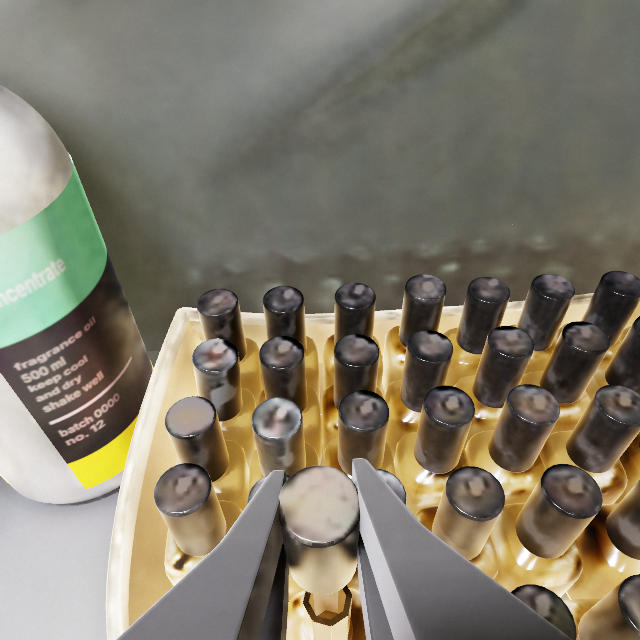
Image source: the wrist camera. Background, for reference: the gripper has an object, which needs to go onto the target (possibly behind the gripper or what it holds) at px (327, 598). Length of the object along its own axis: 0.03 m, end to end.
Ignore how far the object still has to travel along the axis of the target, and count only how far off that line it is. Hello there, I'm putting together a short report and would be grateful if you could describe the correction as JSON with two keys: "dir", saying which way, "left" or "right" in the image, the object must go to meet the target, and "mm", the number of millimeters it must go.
{"dir": "right", "mm": 0.8}
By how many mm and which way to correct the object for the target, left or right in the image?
0.8 mm right
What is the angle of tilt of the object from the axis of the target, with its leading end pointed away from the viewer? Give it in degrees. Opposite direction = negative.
1
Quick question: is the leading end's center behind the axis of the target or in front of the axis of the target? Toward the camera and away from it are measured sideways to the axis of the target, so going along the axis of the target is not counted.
behind
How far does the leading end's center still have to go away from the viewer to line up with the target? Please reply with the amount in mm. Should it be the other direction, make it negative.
-4.4
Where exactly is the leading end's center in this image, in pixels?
[322, 558]
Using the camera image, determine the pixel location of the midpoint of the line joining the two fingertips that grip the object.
[319, 487]
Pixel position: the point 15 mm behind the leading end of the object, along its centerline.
[321, 532]
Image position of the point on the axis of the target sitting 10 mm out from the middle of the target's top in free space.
[327, 584]
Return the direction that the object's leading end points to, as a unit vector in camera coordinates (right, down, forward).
[0.03, 0.69, 0.72]
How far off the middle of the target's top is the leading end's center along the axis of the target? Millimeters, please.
13.7 mm
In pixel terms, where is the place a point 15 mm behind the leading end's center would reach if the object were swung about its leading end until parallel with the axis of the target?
[321, 531]
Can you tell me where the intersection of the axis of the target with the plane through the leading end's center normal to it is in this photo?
[326, 578]
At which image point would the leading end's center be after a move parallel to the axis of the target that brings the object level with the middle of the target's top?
[323, 579]
